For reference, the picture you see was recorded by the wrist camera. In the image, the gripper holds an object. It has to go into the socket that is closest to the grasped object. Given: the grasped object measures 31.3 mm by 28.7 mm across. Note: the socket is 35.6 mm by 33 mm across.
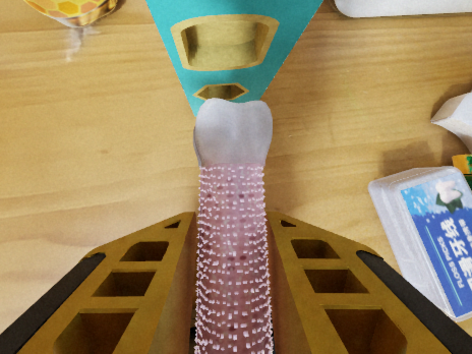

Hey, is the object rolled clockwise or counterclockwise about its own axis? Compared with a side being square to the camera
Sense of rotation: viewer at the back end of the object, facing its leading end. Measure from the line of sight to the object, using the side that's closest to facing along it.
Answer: Clockwise
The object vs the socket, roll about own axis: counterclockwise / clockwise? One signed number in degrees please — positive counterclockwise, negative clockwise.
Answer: -8.2
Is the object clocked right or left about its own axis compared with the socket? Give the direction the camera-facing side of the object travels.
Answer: Right
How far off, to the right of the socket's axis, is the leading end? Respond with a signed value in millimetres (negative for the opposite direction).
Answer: 0
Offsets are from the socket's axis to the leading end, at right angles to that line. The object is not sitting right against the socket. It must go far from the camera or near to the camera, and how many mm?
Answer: Near to the camera, by 6 mm.
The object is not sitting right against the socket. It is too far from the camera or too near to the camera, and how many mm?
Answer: Too far from the camera, by 6 mm.
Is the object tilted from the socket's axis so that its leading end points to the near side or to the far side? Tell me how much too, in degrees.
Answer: Far side, 1.2°
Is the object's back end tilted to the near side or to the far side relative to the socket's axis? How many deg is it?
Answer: Near side, 1.2°
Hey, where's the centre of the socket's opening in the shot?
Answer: [224, 48]
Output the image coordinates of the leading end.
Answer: [229, 109]
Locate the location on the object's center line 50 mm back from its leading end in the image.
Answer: [230, 243]
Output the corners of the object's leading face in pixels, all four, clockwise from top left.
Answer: [205, 95], [268, 99], [245, 118], [199, 117]
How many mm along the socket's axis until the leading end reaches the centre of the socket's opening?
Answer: 25 mm
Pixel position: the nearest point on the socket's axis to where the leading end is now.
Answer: [229, 105]
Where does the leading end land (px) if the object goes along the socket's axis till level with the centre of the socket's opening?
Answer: [223, 55]
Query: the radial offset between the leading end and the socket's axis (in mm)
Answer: 6 mm
